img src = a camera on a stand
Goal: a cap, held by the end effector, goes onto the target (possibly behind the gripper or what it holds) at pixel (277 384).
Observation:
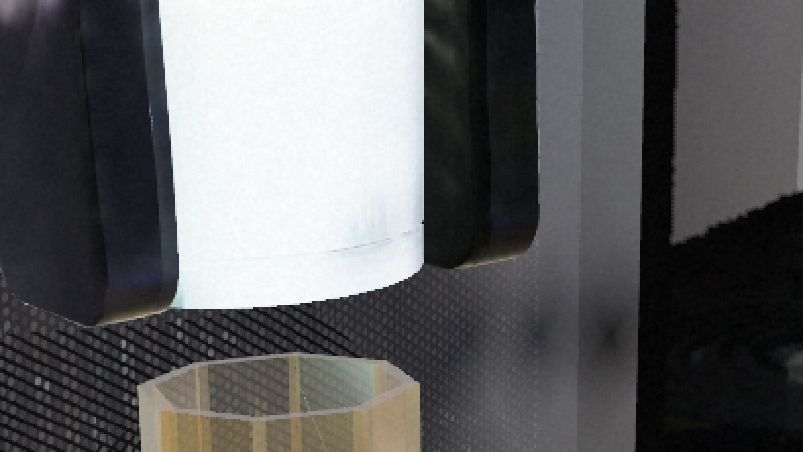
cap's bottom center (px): (251, 271)
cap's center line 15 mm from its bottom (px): (243, 101)
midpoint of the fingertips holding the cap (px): (270, 284)
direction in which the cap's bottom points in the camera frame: [0.07, 0.94, 0.33]
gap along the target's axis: 9.8 mm
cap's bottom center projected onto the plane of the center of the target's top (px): (255, 378)
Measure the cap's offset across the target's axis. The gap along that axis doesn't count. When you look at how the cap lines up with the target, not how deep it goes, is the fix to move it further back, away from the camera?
No
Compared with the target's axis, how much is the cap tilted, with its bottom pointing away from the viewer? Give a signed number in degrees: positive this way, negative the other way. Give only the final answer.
+1
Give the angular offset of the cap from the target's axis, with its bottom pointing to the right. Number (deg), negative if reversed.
+1
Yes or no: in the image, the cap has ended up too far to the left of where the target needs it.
Yes
